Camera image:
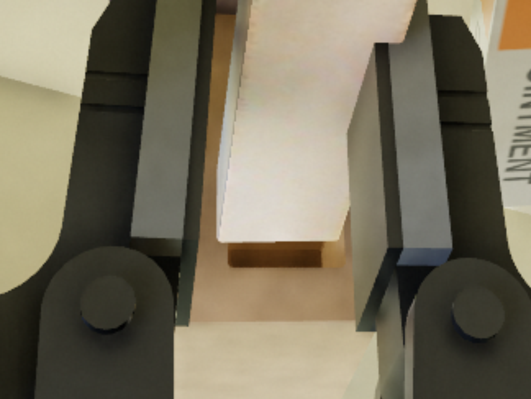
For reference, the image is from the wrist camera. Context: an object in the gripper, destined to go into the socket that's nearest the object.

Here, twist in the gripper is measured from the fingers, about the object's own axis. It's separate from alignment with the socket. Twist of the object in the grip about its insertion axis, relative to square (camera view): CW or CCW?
CCW
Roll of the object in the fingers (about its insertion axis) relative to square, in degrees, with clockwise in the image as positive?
-3°
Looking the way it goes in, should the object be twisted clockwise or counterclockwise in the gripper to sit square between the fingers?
It should be twisted clockwise in the gripper.
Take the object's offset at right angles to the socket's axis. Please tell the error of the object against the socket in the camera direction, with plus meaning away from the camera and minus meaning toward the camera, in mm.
-4.0 mm
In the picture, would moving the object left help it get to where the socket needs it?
No
